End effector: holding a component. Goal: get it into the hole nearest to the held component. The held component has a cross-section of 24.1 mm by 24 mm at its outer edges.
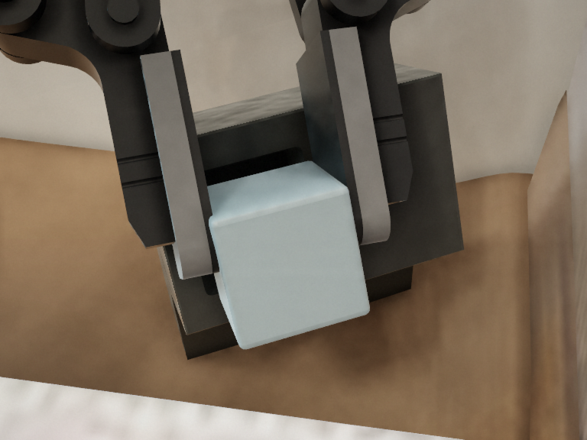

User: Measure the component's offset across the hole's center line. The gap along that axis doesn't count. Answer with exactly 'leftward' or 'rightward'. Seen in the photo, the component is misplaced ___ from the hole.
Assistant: rightward
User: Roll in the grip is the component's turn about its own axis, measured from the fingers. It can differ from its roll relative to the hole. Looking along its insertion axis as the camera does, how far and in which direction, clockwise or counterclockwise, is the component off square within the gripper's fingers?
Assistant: It's 5° counterclockwise off square in the fingers.
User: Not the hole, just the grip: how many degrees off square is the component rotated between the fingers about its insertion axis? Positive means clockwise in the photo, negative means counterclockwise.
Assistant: -5°
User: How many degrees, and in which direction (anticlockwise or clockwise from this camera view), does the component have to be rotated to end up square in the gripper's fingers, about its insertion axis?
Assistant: 5°, clockwise
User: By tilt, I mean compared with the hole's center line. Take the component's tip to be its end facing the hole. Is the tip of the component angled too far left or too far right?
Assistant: Too far right
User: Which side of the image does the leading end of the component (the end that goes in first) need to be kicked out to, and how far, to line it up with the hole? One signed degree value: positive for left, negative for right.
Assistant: 3°
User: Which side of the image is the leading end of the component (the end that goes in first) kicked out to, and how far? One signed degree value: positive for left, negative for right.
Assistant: -3°
